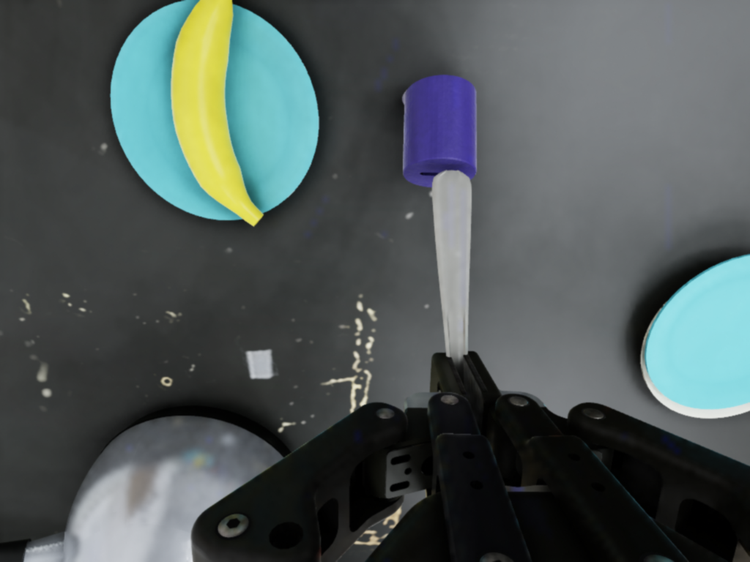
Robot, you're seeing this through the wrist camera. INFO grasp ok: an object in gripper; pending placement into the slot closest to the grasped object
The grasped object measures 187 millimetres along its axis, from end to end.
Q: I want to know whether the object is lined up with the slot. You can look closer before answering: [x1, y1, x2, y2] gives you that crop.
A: [360, 70, 550, 260]
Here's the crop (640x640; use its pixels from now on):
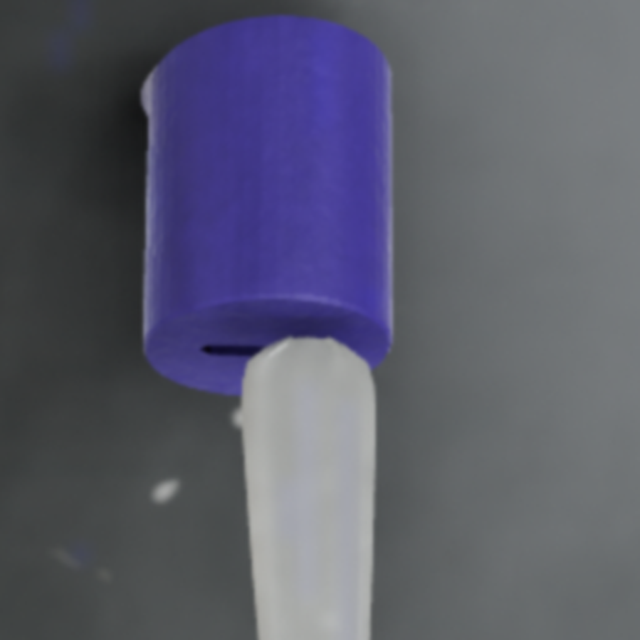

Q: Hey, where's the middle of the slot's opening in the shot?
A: [266, 351]

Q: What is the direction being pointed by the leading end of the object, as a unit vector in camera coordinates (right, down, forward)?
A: [0.01, -0.98, 0.19]

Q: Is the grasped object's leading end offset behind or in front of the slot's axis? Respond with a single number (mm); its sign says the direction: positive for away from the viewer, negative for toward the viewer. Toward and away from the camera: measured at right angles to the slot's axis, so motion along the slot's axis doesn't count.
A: -10

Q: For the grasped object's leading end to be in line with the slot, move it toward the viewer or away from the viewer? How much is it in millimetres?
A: 10 mm away

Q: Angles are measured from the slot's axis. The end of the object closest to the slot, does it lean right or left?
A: It leans left.

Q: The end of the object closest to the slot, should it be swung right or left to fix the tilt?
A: It should be swung right.

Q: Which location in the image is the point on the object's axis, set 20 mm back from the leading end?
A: [310, 498]

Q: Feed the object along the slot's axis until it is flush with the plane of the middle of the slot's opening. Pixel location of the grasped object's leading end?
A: [307, 317]

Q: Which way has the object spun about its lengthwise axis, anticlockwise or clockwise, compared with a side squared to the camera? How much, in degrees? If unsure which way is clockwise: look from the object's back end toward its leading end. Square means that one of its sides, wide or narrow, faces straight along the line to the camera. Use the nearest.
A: 11° clockwise

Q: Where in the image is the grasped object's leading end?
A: [307, 339]
